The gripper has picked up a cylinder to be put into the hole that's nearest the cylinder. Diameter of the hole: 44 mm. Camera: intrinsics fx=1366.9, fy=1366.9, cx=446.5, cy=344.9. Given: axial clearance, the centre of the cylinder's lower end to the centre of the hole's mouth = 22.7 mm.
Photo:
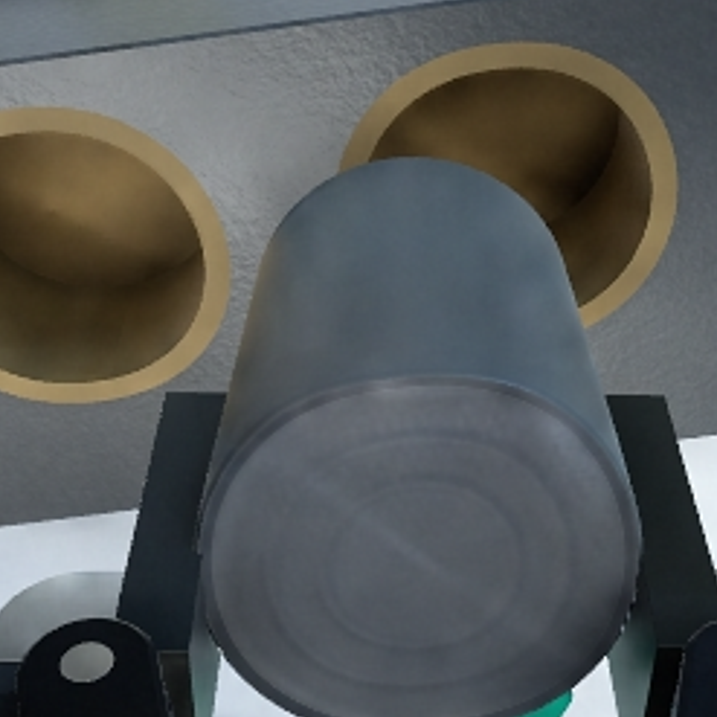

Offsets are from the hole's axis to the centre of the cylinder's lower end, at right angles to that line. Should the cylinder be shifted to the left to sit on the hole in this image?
No
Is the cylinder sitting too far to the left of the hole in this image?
Yes
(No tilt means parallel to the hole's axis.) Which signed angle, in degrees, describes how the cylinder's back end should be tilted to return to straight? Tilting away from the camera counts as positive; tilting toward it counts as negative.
+7.2°
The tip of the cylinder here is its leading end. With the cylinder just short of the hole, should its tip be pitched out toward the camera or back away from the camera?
Out toward the camera
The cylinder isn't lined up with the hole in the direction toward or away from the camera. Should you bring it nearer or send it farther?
Nearer
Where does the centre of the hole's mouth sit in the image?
(506, 205)
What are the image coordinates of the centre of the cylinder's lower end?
(412, 303)
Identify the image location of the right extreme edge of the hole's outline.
(654, 185)
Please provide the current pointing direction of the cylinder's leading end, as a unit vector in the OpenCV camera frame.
[-0.03, -0.45, 0.89]
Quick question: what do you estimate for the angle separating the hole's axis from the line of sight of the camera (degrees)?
28.3
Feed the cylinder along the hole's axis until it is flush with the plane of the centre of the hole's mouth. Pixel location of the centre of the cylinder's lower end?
(407, 224)
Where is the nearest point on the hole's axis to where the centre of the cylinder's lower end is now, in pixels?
(521, 282)
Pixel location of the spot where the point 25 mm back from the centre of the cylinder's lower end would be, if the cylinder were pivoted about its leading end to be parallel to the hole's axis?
(419, 412)
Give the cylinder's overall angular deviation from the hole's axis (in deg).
7.2
